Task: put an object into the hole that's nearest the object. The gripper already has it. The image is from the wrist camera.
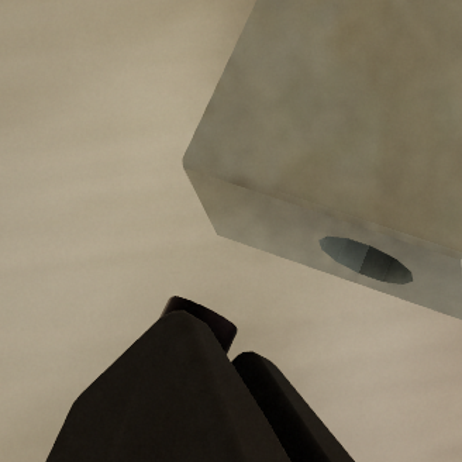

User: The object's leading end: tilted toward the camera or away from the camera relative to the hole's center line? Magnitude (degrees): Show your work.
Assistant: Leading end at (204, 312)
10 mm back along its center line: (152, 420)
If it were straight, that would be at (156, 421)
The difference has a component of 1.4 px away from the camera
At about 1.88 px/mm, that's 1.4 / 1.88 = 0.7 mm
Its rear end leans asin(0.7 / 10) = 4° that way, so its leading end points toward the camera
Answer: toward, 4 degrees
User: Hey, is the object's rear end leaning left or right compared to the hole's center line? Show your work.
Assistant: Leading end at (204, 312)
10 mm back along its center line: (152, 420)
If it were straight, that would be at (156, 421)
The difference has a component of 4.3 px left
At about 11.85 px/mm, that's 4.3 / 11.85 = 0.4 mm
Its rear end leans asin(0.4 / 10) = 2° that way, so its leading end points right
Answer: left
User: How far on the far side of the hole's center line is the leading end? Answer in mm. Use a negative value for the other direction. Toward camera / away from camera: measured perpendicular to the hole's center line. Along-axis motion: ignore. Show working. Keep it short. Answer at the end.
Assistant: Leading end at (204, 312), hole at (365, 260)
Gap along the axis ≈ 8.2 mm
Pushed straight in, it lands at (241, 228)
Its miss has a component of 20.0 px away from the camera
Scale that way ≈ 3.29 px/mm
Offset = 20.0 / 3.29 = 6.1 mm
Answer: +6.1
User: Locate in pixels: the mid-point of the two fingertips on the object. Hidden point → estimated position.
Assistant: (175, 379)
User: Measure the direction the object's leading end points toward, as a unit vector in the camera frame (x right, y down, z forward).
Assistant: [0.42, -0.83, 0.36]
